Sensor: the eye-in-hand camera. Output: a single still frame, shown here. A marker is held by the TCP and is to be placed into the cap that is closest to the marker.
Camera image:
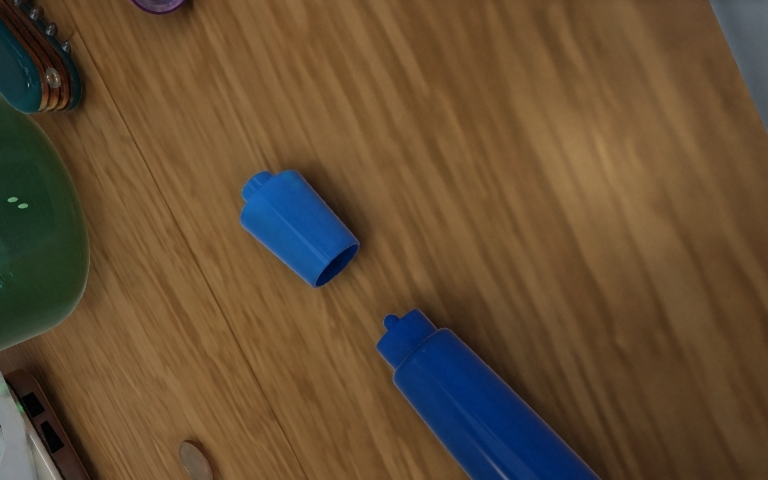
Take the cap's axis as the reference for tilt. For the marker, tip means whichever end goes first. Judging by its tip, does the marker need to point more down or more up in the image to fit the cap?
down
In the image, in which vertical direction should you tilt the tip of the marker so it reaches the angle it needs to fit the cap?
Down
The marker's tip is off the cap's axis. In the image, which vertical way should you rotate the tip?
Down
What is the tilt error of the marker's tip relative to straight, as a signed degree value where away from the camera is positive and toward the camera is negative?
+8°
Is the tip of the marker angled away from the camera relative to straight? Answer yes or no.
yes
